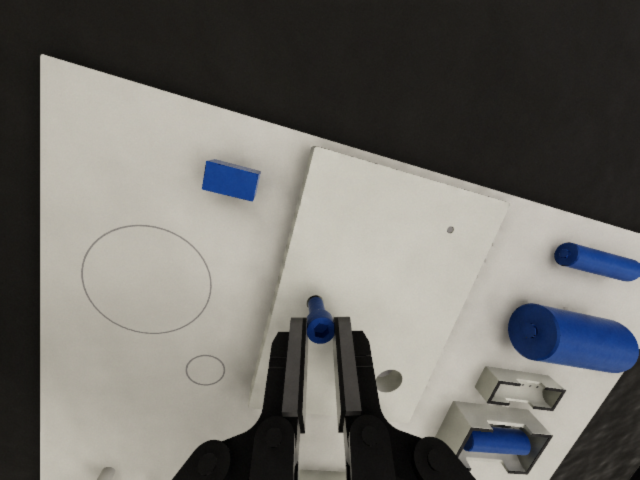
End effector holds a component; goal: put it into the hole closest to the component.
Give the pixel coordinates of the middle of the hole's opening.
(315, 303)

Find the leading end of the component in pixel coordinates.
(315, 303)

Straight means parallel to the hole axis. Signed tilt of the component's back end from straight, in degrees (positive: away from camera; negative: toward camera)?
-6°

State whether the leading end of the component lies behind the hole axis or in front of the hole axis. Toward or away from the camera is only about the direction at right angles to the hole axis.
in front

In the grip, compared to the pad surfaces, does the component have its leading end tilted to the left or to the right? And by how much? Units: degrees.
left, 5°

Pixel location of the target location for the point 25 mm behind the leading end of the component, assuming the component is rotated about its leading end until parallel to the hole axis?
(322, 334)

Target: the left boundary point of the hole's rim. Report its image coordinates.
(306, 305)

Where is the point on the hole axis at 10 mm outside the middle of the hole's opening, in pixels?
(317, 314)

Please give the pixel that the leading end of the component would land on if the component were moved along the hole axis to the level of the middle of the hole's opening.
(314, 300)

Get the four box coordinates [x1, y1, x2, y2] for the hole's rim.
[306, 295, 323, 310]

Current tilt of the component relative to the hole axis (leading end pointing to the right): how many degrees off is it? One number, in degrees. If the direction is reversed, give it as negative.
0

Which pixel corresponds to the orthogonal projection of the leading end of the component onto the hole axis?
(315, 306)

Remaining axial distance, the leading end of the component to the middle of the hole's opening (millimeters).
2.8 mm

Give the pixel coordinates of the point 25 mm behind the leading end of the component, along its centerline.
(320, 328)

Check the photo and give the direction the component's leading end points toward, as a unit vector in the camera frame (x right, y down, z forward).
[-0.10, -0.21, 0.97]

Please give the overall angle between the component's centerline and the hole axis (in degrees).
6°
